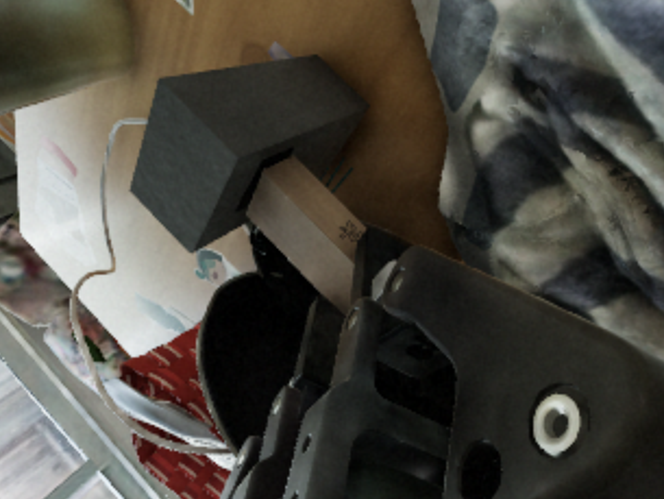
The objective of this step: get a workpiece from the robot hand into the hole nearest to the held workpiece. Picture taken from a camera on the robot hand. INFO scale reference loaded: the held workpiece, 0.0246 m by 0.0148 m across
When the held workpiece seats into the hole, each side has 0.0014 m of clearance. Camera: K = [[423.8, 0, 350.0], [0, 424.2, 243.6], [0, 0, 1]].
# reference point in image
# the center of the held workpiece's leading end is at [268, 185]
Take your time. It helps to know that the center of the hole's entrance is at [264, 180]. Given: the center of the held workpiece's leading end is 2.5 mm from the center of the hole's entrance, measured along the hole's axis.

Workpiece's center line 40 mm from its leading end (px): [348, 266]
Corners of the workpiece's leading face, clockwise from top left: [262, 169], [294, 154], [273, 198], [244, 214]
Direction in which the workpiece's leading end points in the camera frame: [-0.70, -0.71, 0.11]
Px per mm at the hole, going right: 2.9
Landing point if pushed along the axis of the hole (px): [263, 180]
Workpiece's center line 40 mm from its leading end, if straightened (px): [349, 266]
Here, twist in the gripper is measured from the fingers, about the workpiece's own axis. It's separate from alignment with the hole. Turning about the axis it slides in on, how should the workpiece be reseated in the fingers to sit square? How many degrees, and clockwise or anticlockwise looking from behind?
18 degrees clockwise
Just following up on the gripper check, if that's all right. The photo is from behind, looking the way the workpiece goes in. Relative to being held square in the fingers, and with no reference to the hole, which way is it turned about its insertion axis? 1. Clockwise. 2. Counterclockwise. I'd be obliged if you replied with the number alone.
2
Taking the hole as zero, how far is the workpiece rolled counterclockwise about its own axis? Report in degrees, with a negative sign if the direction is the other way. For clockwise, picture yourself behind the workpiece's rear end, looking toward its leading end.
7
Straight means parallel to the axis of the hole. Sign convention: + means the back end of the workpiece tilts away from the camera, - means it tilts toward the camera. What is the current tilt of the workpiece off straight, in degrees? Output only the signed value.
-3
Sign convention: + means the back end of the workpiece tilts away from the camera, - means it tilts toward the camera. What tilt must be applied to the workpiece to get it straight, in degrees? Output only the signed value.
+3
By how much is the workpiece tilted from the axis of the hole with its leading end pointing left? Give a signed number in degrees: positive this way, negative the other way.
0
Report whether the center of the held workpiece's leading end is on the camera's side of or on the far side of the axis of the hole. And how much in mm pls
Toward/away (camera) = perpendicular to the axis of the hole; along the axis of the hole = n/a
Can't tell exactly from this view: probably between 2.0 mm to the camera's side and 9.0 mm to the far side. I'd look again from closer, or from another side.
